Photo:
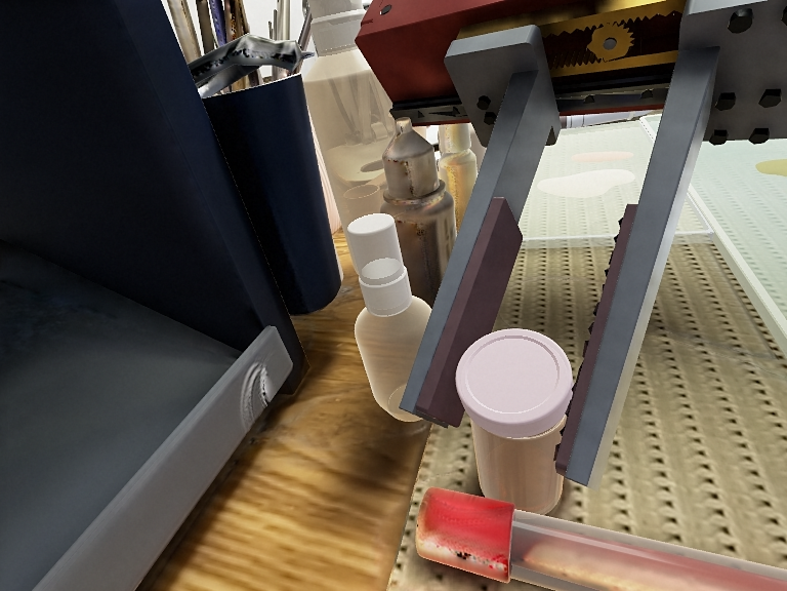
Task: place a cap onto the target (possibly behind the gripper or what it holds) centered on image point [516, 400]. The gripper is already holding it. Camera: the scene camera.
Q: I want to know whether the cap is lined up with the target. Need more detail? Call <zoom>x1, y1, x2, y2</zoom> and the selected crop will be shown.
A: <zoom>430, 280, 630, 480</zoom>
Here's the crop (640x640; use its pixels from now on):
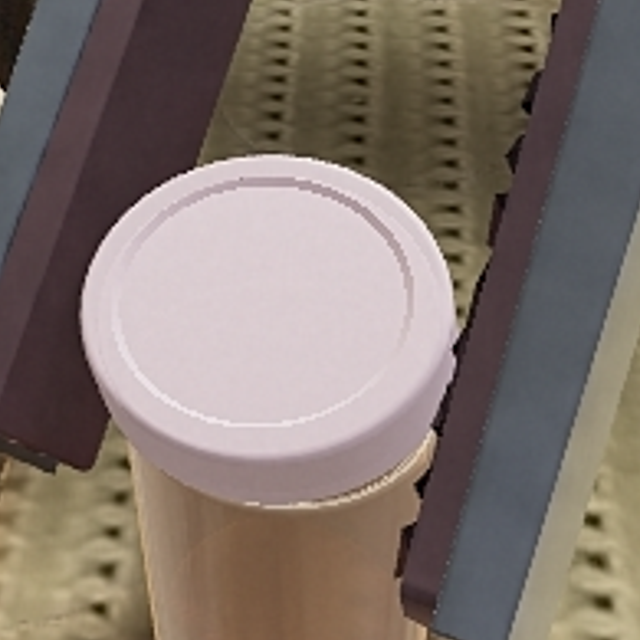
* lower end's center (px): [269, 339]
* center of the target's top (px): [276, 384]
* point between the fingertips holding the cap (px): [210, 524]
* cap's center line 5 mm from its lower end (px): [258, 299]
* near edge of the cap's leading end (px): [281, 508]
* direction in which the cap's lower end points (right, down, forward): [0.33, 0.67, 0.67]
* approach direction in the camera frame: [0.19, 0.82, 0.54]
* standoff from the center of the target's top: 4.4 mm
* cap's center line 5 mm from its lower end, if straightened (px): [266, 285]
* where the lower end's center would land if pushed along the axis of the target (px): [271, 384]

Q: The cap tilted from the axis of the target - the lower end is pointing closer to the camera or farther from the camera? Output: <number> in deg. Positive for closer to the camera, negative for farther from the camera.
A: -13

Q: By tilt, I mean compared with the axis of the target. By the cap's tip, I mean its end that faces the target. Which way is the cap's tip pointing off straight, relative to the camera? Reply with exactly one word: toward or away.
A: away

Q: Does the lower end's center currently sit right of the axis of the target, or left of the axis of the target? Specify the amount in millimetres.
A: 0.4 mm left

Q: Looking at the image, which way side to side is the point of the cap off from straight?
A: Right

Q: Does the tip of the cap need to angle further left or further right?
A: Further left
